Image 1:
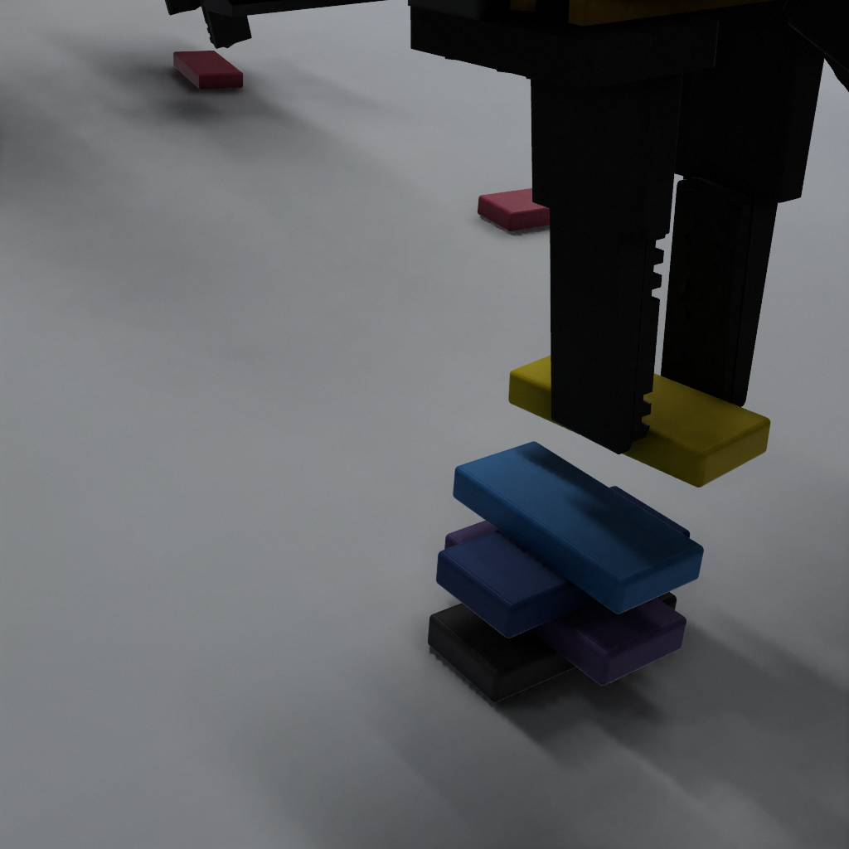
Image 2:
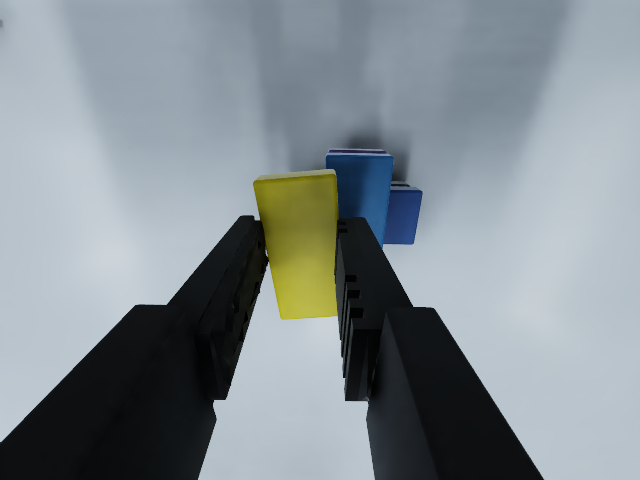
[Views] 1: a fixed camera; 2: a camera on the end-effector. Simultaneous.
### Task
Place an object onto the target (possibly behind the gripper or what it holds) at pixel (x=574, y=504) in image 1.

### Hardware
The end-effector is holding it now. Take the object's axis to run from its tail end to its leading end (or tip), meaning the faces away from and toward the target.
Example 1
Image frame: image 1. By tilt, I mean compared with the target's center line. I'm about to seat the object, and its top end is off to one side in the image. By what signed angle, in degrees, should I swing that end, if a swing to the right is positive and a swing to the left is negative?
3°
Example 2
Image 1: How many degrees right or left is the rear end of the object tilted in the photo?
3° left.
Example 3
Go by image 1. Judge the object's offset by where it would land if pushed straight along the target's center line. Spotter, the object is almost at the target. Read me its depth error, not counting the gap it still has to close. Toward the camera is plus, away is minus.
-13 mm
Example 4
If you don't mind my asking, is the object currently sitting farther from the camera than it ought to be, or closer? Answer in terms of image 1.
farther
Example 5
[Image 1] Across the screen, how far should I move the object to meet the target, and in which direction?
8 mm to the left
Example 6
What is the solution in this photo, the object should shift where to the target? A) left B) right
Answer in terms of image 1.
A
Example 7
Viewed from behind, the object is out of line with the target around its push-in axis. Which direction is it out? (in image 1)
Counterclockwise
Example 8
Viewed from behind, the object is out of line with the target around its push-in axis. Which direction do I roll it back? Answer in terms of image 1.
Clockwise
